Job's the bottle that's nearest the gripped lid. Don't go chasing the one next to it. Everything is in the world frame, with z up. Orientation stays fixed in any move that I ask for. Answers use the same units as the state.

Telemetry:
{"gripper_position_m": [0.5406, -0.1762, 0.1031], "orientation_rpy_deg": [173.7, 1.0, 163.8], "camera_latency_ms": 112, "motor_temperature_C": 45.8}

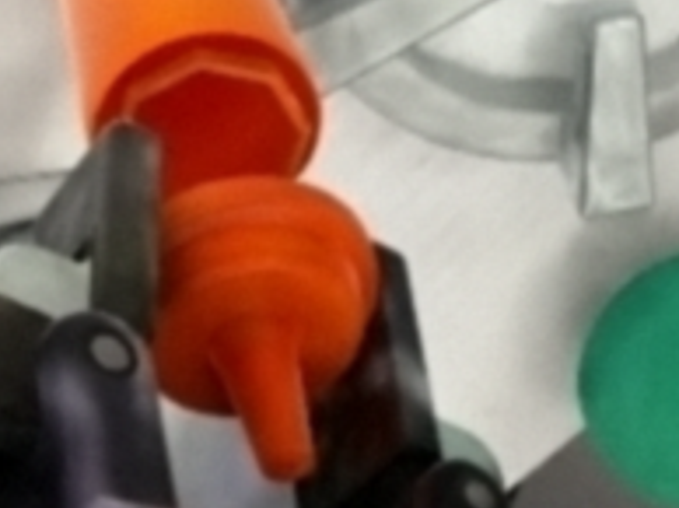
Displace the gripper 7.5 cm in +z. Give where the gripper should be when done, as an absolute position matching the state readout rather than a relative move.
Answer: [0.5406, -0.1762, 0.1781]
